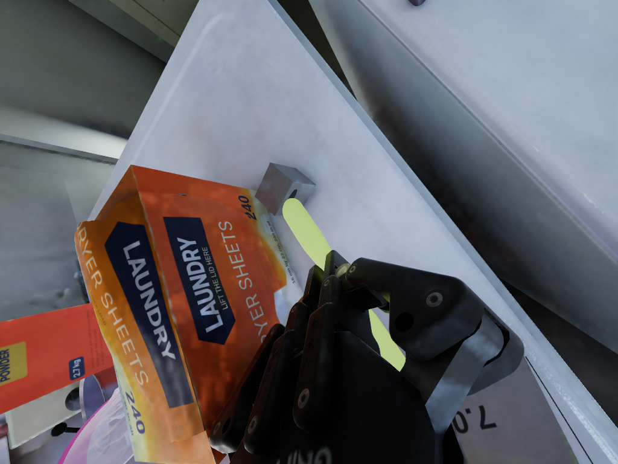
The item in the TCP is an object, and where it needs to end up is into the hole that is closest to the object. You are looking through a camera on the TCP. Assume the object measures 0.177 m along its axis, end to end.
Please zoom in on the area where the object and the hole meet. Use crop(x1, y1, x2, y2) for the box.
crop(270, 170, 370, 270)
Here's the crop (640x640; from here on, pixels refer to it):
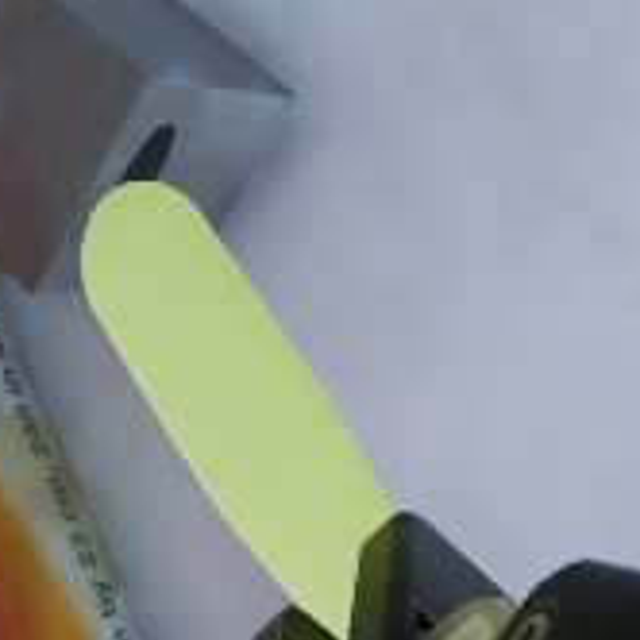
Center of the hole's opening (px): (131, 191)
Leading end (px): (105, 199)
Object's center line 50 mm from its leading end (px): (297, 495)
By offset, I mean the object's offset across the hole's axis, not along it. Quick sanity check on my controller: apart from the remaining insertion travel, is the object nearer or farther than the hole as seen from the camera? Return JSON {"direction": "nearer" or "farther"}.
{"direction": "nearer"}
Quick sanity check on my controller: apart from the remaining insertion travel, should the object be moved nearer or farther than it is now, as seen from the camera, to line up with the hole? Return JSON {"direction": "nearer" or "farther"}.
{"direction": "farther"}
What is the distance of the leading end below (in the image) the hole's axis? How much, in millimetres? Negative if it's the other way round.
+3.3
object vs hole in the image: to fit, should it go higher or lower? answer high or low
high
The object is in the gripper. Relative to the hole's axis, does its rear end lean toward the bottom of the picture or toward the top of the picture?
Down
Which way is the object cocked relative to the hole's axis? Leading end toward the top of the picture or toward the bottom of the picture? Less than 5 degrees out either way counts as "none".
Up
